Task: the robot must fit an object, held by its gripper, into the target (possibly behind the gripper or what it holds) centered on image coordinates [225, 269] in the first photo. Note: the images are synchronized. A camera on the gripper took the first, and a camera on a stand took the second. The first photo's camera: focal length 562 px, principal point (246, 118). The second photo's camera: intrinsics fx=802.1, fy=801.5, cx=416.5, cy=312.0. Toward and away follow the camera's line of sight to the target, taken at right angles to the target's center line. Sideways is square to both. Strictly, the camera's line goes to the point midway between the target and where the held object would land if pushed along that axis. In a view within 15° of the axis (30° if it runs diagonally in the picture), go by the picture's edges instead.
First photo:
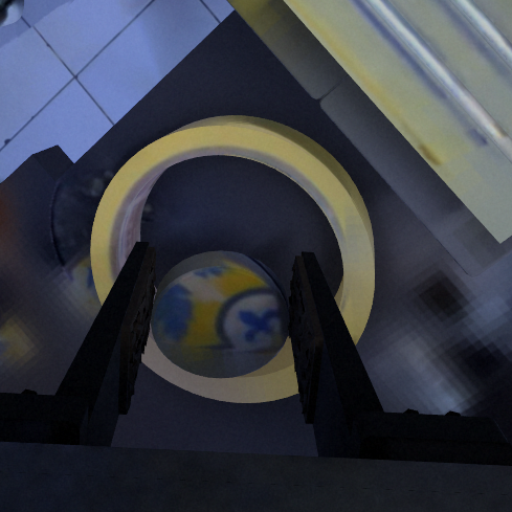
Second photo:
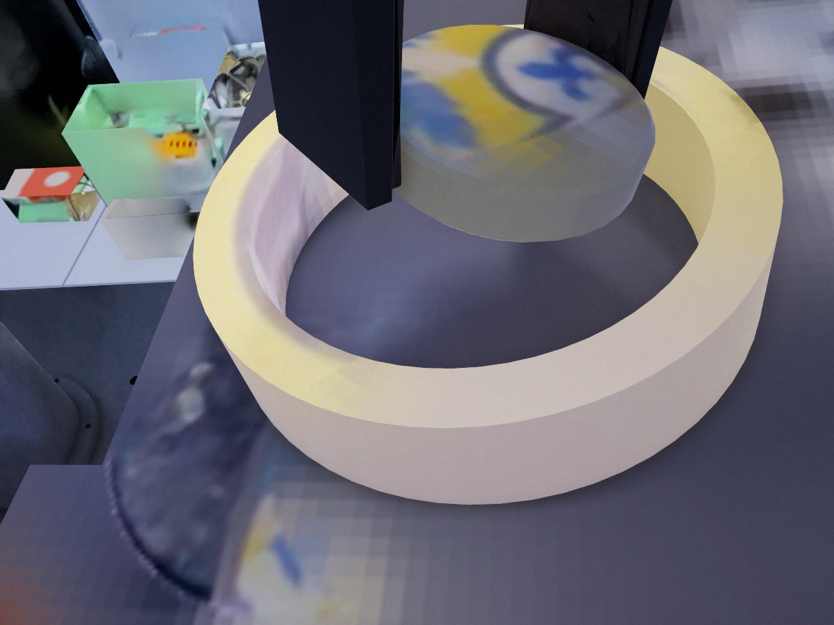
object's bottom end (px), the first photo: (221, 303)
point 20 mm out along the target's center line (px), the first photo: (209, 296)
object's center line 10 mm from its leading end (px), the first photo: (220, 324)
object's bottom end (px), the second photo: (501, 155)
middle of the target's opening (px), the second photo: (470, 181)
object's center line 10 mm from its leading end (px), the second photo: (513, 103)
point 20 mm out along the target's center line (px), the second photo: (453, 84)
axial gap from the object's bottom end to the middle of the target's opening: 9.0 mm
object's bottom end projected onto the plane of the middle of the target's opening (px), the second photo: (506, 197)
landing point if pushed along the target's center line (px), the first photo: (227, 291)
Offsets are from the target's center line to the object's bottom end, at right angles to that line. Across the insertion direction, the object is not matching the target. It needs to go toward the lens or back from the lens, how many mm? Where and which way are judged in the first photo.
Toward the lens, 6.6 mm.
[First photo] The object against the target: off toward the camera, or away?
away
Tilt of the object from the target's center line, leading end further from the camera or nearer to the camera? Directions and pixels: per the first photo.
nearer
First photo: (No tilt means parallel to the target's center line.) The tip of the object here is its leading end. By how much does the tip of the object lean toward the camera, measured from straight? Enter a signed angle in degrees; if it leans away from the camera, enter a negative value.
4°
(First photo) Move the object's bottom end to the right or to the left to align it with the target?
left
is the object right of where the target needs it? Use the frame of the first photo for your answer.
yes
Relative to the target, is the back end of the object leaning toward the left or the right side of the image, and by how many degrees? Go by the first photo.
Toward the right side, 17 degrees
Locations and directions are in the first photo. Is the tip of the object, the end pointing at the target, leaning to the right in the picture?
No
